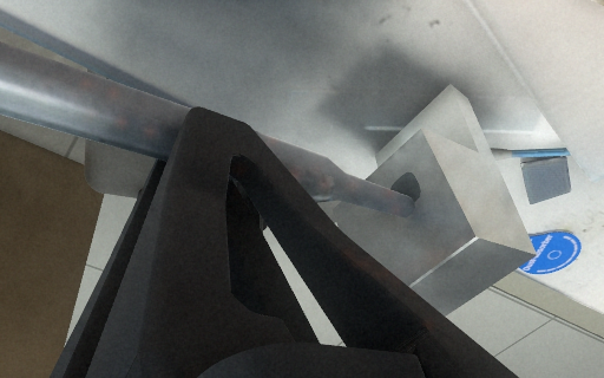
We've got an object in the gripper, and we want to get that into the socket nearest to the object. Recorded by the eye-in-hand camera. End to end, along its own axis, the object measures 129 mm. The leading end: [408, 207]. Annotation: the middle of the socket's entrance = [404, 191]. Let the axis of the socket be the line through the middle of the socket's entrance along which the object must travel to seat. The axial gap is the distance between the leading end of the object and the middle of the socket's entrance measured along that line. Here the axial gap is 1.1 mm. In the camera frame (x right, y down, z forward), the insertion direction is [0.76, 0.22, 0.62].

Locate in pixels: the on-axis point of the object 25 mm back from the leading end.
[343, 187]

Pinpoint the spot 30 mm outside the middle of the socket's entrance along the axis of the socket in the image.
[328, 166]

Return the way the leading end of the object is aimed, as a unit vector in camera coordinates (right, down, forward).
[0.77, 0.23, 0.59]

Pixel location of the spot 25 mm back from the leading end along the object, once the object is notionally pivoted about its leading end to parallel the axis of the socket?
[344, 188]

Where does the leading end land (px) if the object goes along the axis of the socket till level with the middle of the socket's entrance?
[410, 208]

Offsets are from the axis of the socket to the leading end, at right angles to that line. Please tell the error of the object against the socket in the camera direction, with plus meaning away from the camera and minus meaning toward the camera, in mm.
-4.2 mm

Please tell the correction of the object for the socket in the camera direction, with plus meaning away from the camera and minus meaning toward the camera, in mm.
+4.2 mm

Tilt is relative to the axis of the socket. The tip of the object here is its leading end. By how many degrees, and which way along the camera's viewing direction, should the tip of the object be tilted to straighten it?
2° away from the camera

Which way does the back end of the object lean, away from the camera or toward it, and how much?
Away from the camera, 2 degrees.
